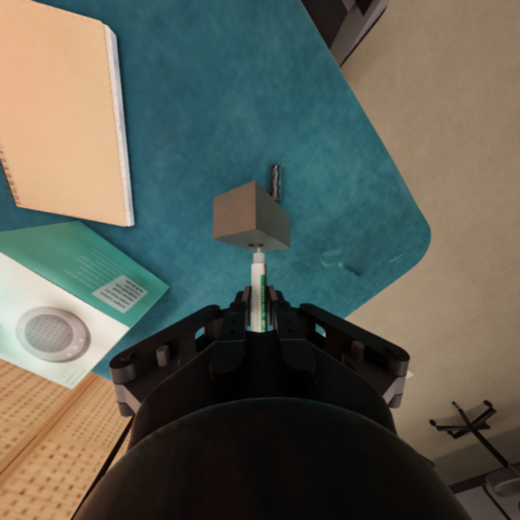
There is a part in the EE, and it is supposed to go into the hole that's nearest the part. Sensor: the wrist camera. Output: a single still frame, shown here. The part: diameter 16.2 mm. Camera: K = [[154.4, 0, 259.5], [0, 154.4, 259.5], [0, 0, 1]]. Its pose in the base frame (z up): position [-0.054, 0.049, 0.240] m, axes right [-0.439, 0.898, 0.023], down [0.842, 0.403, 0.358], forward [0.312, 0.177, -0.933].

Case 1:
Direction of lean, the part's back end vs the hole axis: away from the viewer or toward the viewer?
toward
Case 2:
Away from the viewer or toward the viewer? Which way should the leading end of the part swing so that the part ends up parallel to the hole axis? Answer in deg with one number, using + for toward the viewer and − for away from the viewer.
5.3
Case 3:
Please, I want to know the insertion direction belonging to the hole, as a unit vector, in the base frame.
[-0.78, -0.38, -0.50]
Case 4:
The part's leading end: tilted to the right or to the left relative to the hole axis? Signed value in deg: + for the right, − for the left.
0.4
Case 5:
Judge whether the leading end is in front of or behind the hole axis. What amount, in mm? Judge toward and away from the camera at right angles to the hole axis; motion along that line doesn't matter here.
Unclear from this view: somewhere between 16.0 mm in front and 2.0 mm behind. I'd look again from closer, or from another side.
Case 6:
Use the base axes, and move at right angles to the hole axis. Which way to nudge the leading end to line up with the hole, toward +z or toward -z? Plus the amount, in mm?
Hard to tell from this view: somewhere between 21.0 mm -z and 1.0 mm +z. A closer look or another angle would help.
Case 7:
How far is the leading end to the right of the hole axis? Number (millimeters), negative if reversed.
2.9
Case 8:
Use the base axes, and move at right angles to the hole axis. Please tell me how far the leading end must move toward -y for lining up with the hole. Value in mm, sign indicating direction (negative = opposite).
2.1
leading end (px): [258, 247]
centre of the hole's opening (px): [256, 245]
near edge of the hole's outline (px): [256, 243]
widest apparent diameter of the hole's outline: 15 px
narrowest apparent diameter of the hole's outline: 4 px
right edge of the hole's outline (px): [263, 245]
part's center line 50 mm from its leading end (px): [259, 293]
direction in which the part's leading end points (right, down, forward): [-0.01, -0.97, 0.25]
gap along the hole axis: 3.2 mm
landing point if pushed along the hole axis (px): [258, 244]
